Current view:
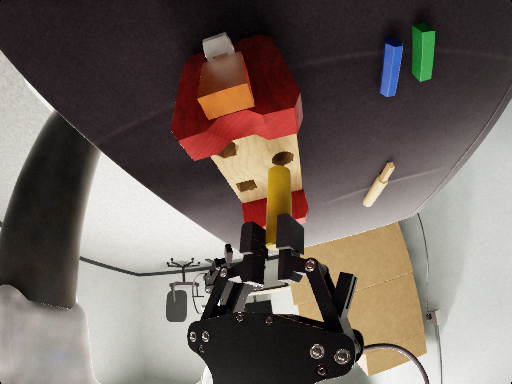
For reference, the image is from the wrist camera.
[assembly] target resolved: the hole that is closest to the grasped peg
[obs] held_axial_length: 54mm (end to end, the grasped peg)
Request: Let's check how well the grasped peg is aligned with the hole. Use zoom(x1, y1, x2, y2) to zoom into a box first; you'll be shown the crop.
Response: zoom(210, 140, 320, 250)
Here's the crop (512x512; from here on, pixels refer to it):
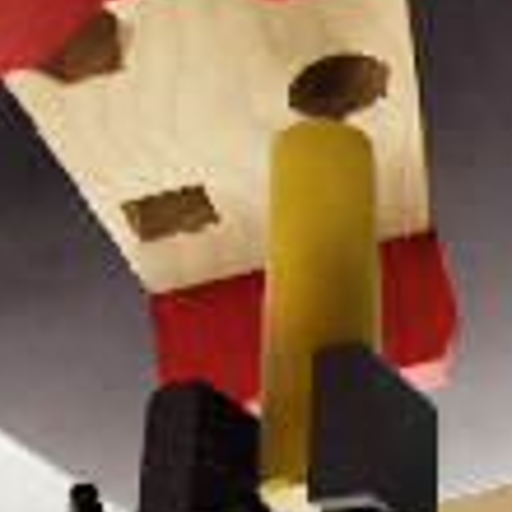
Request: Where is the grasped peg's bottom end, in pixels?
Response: (321,146)
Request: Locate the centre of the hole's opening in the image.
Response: (339,87)
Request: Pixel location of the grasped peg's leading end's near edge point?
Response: (313,113)
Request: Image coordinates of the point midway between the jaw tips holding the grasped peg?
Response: (292,397)
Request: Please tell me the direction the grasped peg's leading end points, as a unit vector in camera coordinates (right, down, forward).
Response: [0.05, -0.86, 0.52]
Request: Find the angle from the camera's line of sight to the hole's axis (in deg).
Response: 54 degrees
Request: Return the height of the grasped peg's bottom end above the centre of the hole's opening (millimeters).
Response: 10.2 mm
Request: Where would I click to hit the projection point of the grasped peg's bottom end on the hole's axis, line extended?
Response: (353,141)
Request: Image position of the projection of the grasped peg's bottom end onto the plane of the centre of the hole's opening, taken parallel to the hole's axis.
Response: (308,91)
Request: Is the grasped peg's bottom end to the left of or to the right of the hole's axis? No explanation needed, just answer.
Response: left
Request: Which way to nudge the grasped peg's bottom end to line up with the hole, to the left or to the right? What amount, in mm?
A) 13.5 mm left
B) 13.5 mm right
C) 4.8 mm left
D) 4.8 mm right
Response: D
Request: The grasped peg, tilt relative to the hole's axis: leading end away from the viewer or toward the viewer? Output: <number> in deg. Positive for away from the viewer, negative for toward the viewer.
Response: 5
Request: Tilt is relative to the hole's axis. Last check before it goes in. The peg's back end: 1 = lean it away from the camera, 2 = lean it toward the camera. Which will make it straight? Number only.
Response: 1
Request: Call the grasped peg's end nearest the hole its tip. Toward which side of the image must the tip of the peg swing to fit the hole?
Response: Left
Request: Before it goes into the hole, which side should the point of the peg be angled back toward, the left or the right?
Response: It should be angled back toward the left.
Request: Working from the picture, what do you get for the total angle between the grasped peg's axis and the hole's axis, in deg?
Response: 11 degrees
